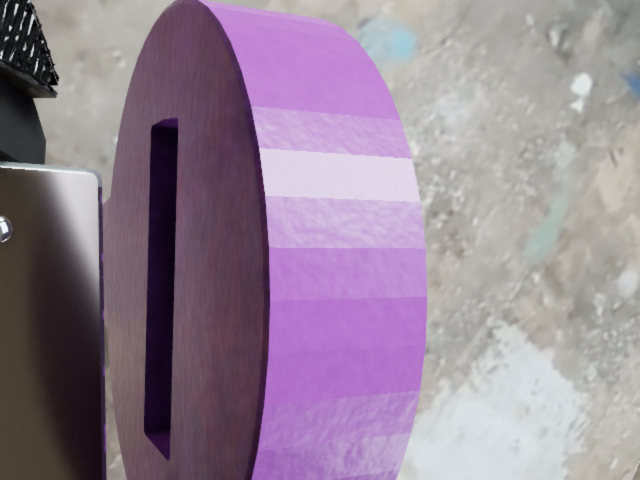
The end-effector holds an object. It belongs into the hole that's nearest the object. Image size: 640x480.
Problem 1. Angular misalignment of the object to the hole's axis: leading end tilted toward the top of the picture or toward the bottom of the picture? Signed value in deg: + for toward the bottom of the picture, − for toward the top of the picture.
-1

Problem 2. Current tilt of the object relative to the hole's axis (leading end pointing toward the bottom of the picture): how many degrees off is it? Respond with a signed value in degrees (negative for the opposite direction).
-1

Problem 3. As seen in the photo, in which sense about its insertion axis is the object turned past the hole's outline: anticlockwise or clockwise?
anticlockwise

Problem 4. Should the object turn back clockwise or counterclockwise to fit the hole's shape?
clockwise

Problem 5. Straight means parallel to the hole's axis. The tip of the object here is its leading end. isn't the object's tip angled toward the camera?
no

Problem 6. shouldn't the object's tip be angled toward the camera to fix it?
yes

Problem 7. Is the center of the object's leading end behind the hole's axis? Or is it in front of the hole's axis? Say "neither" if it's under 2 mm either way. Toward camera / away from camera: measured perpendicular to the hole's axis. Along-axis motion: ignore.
behind

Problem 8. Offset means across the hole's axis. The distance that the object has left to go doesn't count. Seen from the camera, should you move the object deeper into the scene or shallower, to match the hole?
Shallower

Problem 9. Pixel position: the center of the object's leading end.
(93, 335)

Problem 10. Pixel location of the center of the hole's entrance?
(159, 284)

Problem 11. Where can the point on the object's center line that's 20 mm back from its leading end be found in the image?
(9, 340)

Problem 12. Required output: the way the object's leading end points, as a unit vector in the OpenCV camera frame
[0.78, 0.02, 0.63]

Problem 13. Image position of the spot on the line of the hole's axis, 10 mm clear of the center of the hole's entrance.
(119, 285)

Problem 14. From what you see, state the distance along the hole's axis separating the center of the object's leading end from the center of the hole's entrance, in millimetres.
15.8 mm

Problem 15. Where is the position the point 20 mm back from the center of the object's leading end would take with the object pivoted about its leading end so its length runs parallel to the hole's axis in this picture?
(5, 339)

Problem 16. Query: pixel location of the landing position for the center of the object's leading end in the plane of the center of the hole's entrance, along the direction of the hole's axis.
(157, 332)

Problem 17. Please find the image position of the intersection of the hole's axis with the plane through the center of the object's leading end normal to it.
(95, 285)
